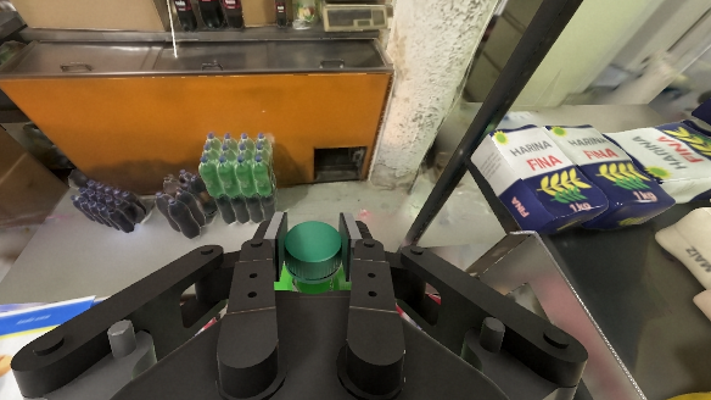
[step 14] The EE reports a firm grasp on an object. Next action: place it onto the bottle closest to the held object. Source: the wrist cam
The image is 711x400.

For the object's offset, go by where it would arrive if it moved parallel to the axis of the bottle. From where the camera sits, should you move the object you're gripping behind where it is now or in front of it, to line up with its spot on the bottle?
In front
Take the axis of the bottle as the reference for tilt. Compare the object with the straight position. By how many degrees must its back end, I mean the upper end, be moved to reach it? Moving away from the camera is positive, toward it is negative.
-16°
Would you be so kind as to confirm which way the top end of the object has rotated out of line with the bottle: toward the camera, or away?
Away
